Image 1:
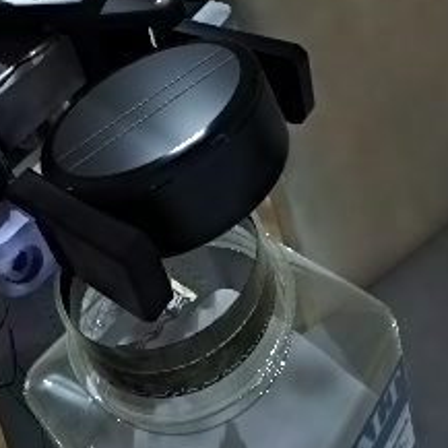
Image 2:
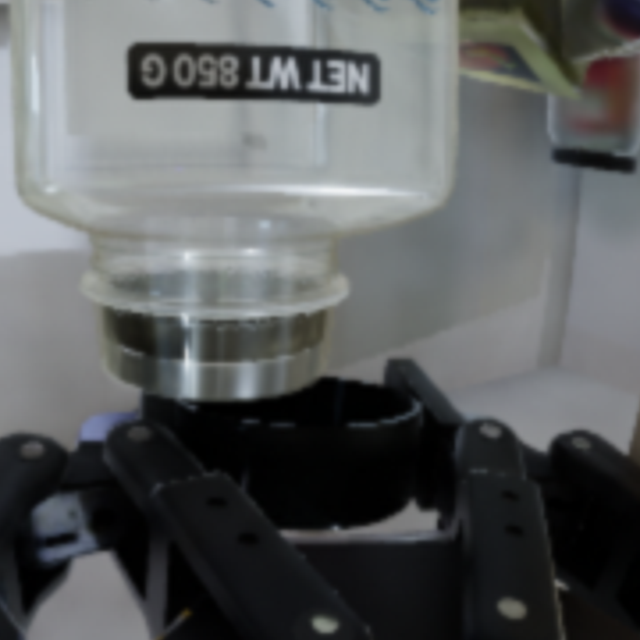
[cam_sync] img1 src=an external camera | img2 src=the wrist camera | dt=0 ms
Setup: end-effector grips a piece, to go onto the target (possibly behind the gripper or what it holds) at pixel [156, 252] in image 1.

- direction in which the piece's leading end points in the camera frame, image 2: [0.01, -0.99, -0.16]
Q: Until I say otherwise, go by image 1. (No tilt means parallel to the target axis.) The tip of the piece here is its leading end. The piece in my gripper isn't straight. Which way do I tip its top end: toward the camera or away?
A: Toward the camera.
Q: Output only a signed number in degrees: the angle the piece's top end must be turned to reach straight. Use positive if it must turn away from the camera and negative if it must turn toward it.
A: -7
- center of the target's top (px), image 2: (213, 358)
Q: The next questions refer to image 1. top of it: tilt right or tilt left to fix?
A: right
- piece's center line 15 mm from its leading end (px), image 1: (154, 122)
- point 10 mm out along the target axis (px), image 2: (212, 401)
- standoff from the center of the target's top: 7.2 mm
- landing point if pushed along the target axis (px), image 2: (299, 363)
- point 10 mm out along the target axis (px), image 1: (142, 221)
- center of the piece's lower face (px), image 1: (181, 170)
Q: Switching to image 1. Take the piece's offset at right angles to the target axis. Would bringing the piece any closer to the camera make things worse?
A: No
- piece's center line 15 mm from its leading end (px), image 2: (292, 462)
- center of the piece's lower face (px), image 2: (296, 395)
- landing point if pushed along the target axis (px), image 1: (189, 191)
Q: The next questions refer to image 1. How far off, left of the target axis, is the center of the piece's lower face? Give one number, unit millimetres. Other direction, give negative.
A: -12.6
